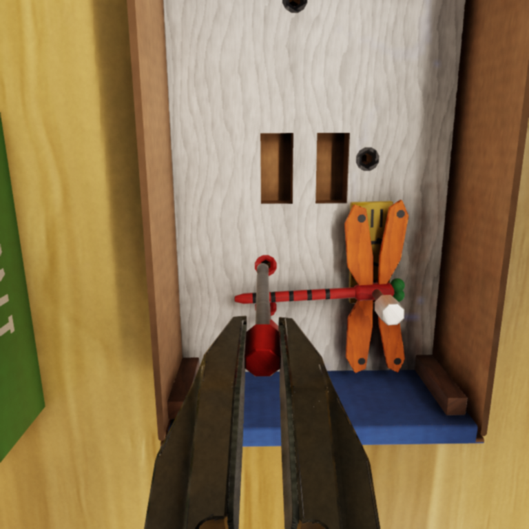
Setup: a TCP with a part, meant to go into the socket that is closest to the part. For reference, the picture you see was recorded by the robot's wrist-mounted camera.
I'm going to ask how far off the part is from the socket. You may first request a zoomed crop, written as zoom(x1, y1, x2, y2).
zoom(170, 190, 360, 380)
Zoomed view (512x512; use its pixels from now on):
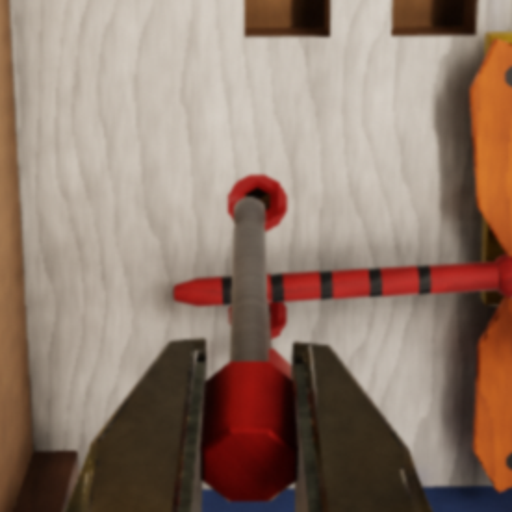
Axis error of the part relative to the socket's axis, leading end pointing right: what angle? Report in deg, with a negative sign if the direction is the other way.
1
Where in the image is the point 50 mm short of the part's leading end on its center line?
(249, 461)
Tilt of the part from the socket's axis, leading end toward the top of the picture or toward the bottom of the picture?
up
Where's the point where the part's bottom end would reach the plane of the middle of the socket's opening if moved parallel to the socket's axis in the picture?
(245, 123)
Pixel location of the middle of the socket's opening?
(257, 203)
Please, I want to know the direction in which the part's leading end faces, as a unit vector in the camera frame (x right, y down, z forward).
[0.00, -0.48, 0.88]
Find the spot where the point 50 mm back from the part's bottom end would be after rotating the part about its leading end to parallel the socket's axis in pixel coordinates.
(256, 344)
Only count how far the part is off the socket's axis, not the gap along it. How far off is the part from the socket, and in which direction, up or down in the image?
13.8 mm up
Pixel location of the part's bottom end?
(249, 201)
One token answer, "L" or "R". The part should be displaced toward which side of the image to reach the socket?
R
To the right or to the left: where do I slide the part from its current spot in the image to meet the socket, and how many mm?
To the right, 2.0 mm
